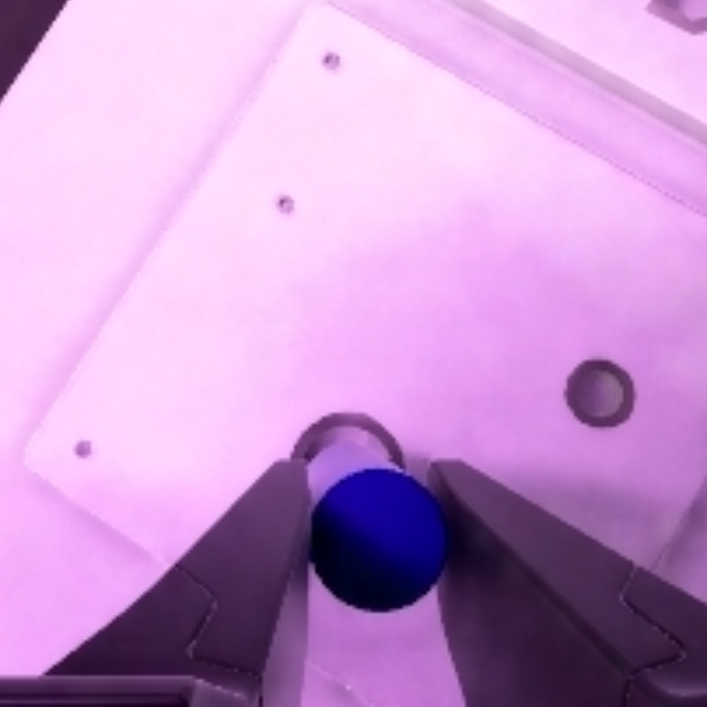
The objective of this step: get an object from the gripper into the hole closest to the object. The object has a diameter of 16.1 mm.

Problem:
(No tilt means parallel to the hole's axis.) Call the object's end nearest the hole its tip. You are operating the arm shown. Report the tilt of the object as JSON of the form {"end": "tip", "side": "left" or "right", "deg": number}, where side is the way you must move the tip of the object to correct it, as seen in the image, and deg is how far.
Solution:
{"end": "tip", "side": "right", "deg": 5}
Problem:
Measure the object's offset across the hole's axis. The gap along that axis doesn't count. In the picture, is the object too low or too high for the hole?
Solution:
It's too low in the picture.
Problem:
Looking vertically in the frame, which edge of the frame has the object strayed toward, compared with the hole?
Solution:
The bottom edge
